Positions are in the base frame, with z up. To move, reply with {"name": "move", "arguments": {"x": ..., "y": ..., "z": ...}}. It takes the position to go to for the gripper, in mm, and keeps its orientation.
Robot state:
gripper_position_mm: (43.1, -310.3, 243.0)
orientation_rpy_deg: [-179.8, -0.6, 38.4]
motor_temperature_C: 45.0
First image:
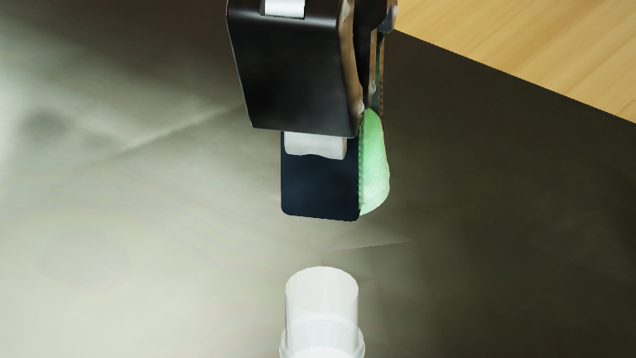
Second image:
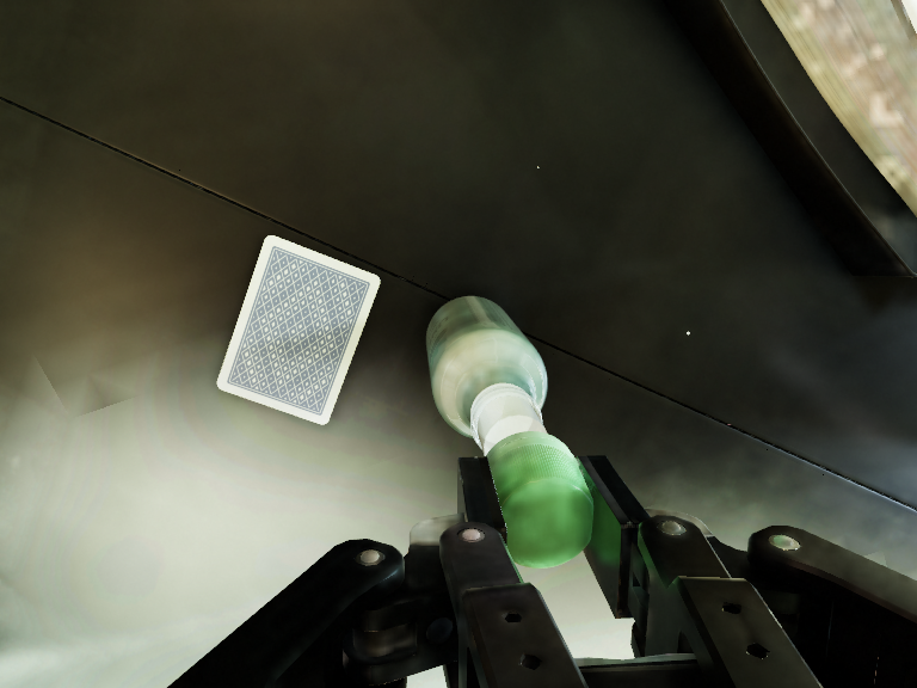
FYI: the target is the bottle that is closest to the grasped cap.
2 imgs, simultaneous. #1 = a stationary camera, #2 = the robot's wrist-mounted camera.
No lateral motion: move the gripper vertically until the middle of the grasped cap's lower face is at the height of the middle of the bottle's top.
{"name": "move", "arguments": {"x": 43.1, "y": -310.3, "z": 209.7}}
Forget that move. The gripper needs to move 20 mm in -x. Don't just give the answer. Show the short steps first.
Now at (43.1, -310.3, 243.0)
Move by (-20.0, 0.0, 0.0)
x: 43.1 - 20.0 = 23.1
y: -310.3 + 0.0 = -310.3
z: 243.0 + 0.0 = 243.0
Answer: {"name": "move", "arguments": {"x": 23.1, "y": -310.3, "z": 243.0}}
